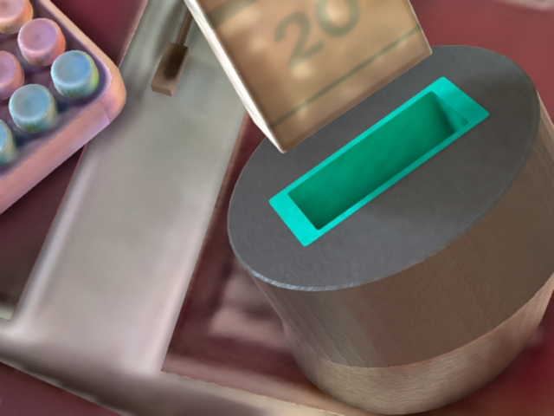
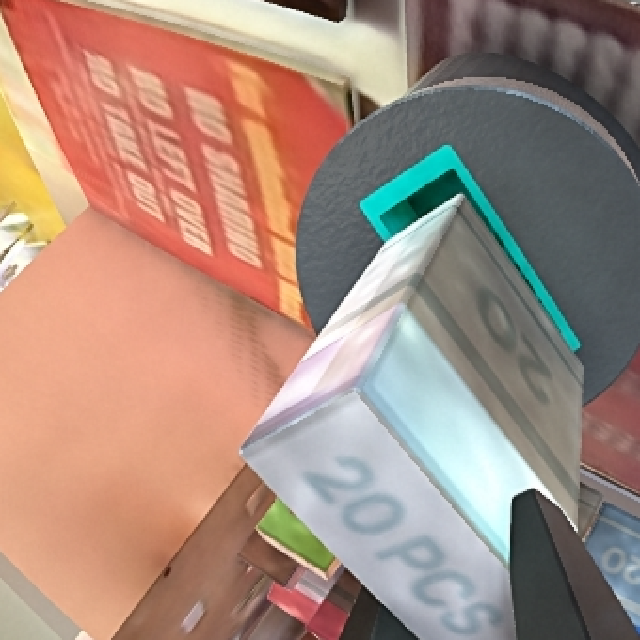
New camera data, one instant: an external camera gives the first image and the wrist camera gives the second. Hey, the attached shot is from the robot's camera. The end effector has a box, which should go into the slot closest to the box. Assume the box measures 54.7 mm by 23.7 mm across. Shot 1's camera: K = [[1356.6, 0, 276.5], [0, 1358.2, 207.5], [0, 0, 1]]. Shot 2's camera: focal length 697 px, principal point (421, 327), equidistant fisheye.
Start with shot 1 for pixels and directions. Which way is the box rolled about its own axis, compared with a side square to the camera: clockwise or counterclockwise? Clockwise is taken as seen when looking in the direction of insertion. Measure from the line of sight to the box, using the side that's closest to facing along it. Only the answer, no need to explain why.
Counterclockwise

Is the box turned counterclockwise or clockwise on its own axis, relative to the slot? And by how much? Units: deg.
1° counterclockwise

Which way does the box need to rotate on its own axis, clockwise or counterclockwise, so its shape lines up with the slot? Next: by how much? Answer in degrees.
1° clockwise

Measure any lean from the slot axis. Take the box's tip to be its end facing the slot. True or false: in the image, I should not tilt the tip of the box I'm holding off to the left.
True

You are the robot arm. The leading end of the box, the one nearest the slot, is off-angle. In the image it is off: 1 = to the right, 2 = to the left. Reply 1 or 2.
2

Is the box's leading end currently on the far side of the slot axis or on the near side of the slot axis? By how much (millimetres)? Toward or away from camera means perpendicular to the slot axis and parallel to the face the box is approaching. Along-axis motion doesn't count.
7.0 mm to the far side

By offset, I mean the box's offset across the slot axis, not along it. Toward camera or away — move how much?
7.0 mm toward the camera.

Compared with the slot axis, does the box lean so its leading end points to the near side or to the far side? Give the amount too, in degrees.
2° to the far side
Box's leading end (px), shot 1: (341, 87)
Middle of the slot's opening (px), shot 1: (376, 158)
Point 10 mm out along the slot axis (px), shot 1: (362, 135)
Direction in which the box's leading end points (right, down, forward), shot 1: [0.41, 0.68, 0.60]
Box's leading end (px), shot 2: (487, 305)
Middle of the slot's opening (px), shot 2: (471, 275)
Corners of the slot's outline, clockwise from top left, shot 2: (377, 216), (452, 167), (562, 334), (488, 373)
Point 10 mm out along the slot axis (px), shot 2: (466, 288)
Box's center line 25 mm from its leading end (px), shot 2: (472, 355)
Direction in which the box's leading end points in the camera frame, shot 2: [0.21, -0.46, 0.86]
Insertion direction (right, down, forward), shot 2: [0.20, -0.41, 0.89]
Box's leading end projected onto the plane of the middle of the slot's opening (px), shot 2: (497, 272)
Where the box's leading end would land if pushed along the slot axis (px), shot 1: (375, 144)
